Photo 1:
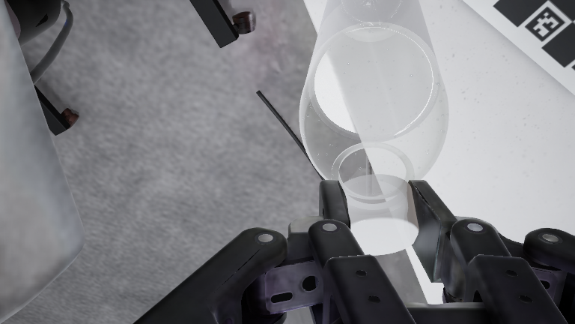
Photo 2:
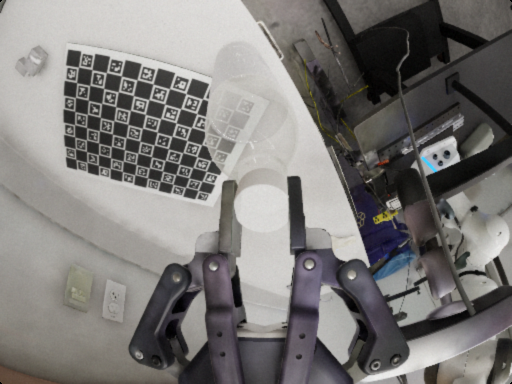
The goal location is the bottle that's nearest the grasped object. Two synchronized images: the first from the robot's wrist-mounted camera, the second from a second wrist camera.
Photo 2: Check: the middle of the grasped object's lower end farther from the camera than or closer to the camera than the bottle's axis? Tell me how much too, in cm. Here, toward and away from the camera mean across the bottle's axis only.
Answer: 0.0 cm
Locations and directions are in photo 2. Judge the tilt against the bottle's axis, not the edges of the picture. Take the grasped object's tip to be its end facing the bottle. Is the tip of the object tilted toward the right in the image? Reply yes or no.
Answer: yes
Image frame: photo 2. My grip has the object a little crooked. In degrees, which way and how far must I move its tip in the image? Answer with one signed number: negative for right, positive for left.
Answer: 8°
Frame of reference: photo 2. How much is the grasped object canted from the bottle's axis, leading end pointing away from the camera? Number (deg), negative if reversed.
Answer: +19
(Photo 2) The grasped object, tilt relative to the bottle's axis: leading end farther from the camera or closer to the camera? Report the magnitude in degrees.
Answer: farther, 19 degrees
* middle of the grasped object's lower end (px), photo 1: [372, 196]
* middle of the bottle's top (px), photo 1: [372, 179]
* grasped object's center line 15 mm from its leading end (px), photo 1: [376, 231]
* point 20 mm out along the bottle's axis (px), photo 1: [372, 212]
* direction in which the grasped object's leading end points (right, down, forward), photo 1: [0.00, -0.81, 0.59]
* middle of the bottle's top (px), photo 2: [260, 177]
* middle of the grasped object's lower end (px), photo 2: [263, 192]
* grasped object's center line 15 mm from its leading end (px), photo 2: [262, 207]
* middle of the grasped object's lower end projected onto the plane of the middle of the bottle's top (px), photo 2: [261, 178]
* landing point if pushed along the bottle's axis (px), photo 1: [372, 178]
